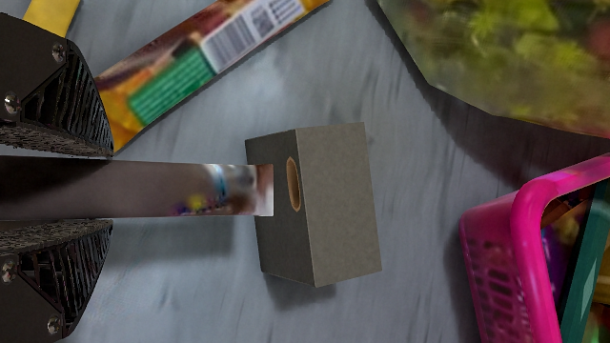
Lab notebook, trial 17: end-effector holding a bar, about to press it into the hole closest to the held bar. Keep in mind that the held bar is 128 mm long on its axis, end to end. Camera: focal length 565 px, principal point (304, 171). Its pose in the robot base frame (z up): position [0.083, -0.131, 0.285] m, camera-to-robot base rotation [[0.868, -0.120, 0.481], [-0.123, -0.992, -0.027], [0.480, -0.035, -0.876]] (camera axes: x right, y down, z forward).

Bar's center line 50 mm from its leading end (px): (163, 189)
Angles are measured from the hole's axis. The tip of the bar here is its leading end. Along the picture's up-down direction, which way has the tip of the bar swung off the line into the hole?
Downward
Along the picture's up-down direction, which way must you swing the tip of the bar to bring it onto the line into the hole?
Upward
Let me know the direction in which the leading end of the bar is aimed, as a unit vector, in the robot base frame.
[0.98, -0.14, -0.17]
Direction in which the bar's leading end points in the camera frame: [0.78, 0.03, 0.62]
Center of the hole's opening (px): (293, 184)
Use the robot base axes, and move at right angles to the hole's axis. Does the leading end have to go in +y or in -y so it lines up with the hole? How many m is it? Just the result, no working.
0.000 m
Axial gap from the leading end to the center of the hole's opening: 0.018 m
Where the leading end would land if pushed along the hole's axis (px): (308, 184)
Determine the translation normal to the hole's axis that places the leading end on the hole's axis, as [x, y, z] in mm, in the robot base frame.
[0.0, 0.4, -14.6]
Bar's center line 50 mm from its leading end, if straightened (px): (156, 207)
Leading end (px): (273, 190)
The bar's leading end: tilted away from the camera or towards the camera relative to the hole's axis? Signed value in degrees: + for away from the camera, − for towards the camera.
10
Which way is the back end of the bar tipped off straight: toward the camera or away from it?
The back end is tipped toward the camera.
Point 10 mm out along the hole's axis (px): (274, 187)
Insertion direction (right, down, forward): [0.87, -0.12, 0.48]
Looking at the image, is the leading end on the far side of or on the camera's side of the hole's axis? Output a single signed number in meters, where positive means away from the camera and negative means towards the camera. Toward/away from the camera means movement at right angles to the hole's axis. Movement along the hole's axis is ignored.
-0.015
